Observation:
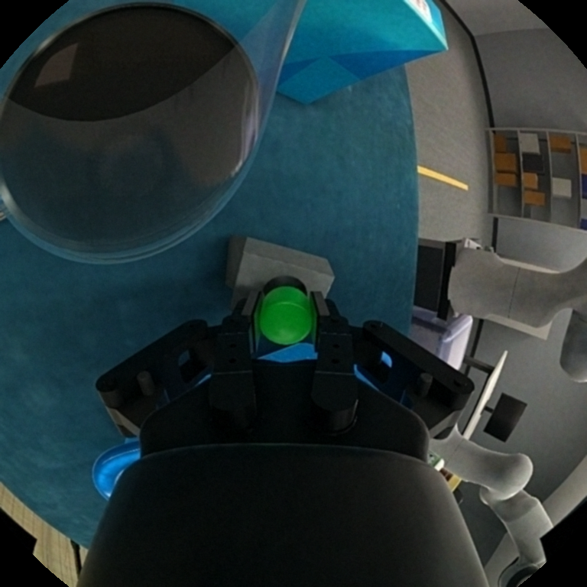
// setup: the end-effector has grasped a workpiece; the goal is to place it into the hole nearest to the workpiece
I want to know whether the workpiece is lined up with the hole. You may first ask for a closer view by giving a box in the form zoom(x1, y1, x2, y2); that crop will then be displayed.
zoom(240, 250, 340, 350)
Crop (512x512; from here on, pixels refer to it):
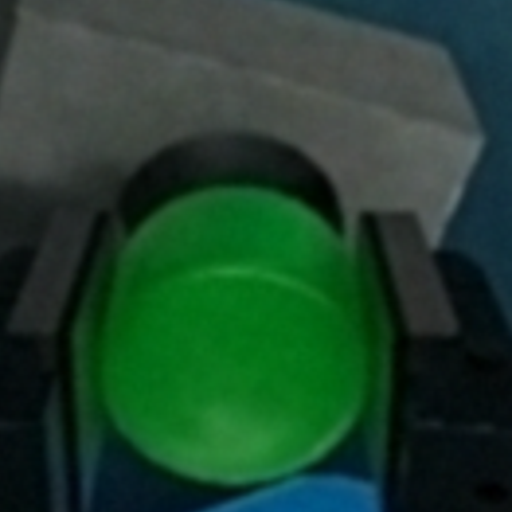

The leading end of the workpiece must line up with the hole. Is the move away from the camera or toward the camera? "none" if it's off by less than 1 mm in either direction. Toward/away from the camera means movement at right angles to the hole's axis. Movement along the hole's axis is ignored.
away

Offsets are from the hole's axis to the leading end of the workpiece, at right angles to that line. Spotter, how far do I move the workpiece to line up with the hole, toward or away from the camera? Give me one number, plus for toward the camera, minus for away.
-1.6 mm

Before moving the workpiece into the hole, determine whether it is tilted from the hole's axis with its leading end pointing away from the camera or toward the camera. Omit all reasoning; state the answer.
away

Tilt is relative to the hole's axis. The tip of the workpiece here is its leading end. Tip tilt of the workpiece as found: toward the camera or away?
As found, the tip is tilted 7° away from the camera.

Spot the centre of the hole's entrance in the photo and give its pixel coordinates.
(227, 234)

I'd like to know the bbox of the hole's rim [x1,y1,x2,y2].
[110, 130, 344, 328]

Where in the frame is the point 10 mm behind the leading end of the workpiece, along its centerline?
(234, 340)

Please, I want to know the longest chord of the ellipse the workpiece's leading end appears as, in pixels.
245

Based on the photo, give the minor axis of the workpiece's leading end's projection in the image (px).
214

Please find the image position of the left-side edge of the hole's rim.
(111, 242)

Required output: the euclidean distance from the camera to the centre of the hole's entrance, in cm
17.8 cm

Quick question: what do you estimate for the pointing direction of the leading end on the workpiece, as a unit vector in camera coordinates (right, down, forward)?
[-0.01, -0.43, 0.90]

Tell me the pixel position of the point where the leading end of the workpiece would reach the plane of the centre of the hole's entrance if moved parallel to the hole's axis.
(230, 224)
